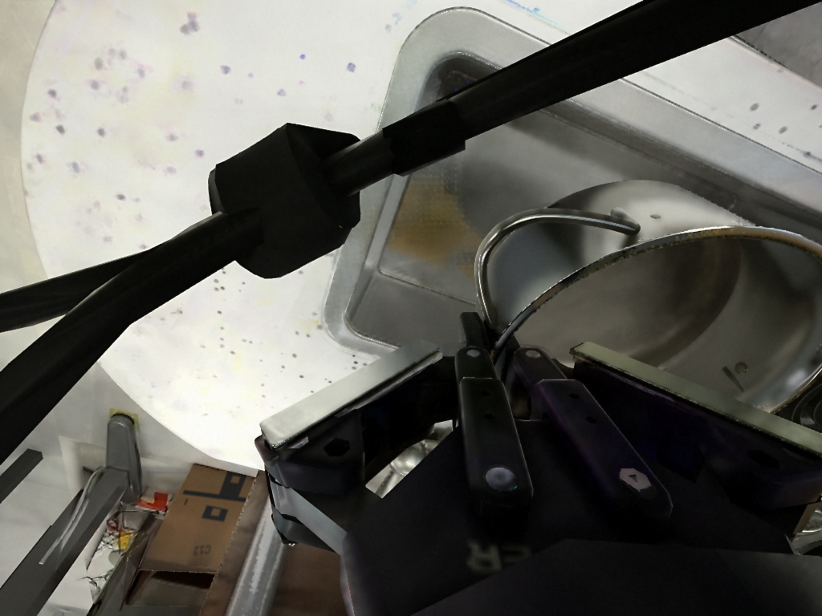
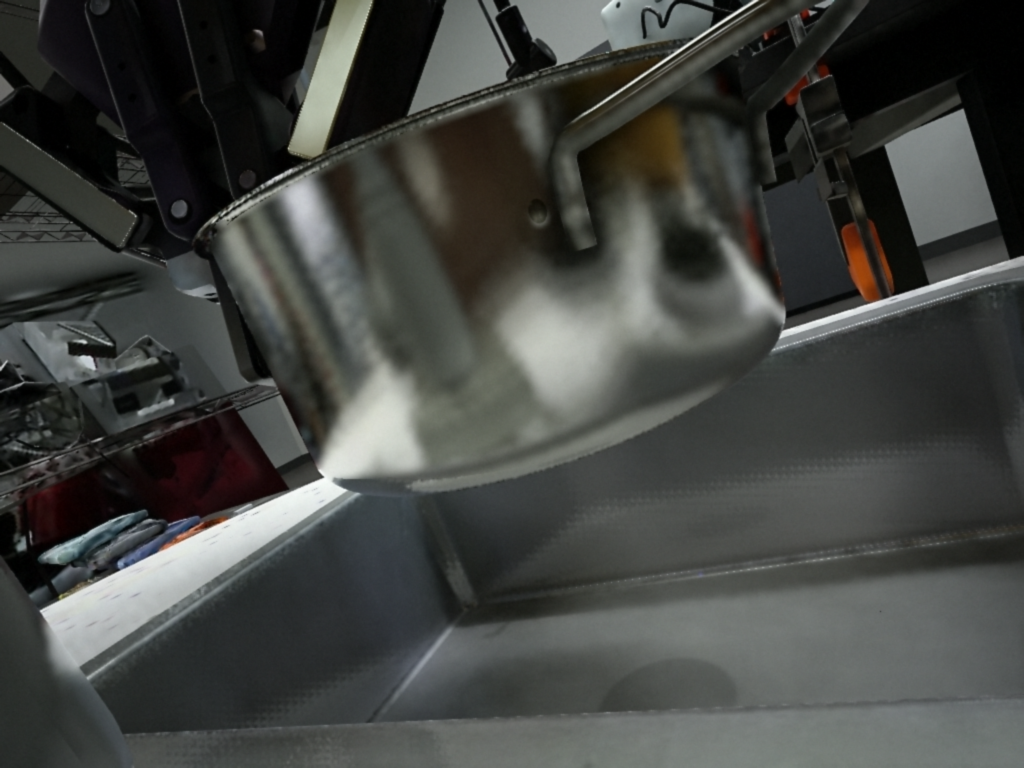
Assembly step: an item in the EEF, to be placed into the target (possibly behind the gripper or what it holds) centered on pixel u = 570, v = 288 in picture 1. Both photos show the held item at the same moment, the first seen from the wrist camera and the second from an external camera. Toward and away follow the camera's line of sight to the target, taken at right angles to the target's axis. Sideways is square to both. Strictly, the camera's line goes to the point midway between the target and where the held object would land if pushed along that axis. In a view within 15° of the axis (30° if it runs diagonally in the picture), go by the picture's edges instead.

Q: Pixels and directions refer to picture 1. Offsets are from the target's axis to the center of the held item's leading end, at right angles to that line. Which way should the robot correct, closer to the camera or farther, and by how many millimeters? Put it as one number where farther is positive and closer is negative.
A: +7 mm

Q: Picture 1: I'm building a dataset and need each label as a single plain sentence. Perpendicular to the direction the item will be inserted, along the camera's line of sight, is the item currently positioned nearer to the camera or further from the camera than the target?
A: It is positioned nearer to the camera.

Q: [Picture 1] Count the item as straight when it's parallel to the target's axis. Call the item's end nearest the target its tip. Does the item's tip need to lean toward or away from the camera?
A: It needs to lean away from the camera.

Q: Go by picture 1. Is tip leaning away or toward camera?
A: toward

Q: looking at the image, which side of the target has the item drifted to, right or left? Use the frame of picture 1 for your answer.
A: right

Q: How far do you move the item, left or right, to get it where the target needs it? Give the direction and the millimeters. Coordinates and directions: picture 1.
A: 8 mm left

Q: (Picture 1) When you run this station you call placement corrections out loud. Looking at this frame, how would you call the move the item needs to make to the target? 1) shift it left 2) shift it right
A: 1
